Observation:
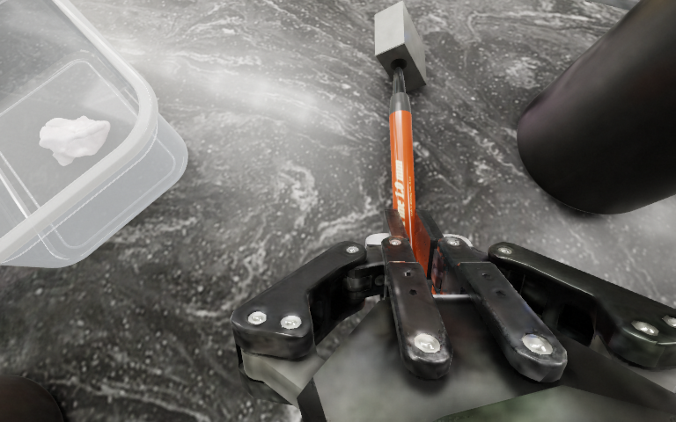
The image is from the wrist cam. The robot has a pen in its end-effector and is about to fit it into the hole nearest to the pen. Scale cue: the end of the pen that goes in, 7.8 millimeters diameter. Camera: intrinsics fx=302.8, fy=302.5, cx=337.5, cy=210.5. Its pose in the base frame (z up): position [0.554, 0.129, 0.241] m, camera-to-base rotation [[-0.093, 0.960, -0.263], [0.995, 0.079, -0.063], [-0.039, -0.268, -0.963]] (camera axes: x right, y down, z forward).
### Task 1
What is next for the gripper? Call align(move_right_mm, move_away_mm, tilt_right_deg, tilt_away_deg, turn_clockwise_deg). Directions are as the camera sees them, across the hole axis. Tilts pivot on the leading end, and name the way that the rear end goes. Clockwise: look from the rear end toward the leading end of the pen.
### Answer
align(0.3, -0.6, 0, 0, 0)

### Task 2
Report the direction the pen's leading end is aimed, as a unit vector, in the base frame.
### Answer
[-1.00, -0.08, 0.00]

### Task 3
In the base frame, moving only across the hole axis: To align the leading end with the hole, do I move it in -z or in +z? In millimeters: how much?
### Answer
+z, 0.6 mm

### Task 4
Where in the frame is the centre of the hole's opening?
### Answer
(398, 64)

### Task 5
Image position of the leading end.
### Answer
(398, 67)

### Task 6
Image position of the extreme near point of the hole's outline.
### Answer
(398, 58)

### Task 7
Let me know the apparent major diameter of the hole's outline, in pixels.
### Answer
17 px

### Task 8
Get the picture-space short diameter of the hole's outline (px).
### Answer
12 px

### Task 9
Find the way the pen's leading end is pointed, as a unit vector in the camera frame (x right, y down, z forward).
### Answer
[0.02, -0.96, 0.27]

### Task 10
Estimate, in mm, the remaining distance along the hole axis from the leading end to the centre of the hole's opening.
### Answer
1.9 mm

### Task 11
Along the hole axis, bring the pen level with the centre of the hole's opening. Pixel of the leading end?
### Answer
(398, 65)

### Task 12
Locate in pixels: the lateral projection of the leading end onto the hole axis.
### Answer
(398, 67)

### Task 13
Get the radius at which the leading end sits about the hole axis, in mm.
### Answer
0.7 mm
